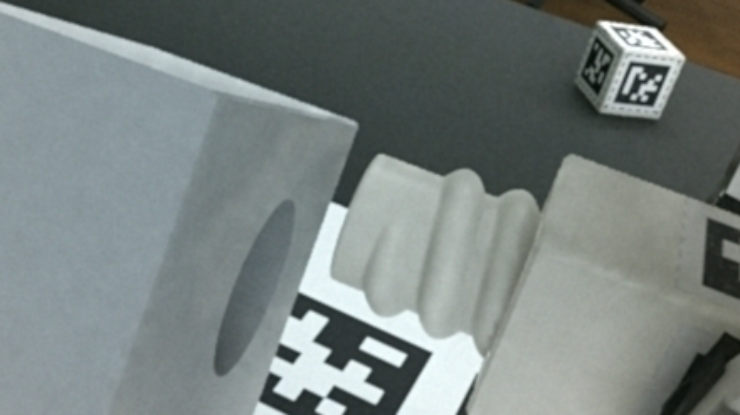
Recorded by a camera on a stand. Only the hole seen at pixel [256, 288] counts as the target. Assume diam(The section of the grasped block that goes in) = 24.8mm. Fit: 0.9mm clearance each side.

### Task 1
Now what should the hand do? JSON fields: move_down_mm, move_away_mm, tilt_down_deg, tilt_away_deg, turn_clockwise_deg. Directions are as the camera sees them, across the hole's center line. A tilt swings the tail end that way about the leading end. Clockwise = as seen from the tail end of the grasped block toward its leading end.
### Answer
{"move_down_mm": 14.8, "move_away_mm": -10.0, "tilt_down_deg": -1, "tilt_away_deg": -1, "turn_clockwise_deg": 0}
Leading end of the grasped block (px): (354, 216)
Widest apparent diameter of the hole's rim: 192 px
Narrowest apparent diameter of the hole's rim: 40 px
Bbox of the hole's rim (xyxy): [214, 198, 295, 376]
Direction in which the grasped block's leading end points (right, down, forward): [-0.91, -0.36, 0.17]
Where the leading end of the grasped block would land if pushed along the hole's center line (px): (307, 197)
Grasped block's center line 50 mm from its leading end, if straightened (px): (687, 343)
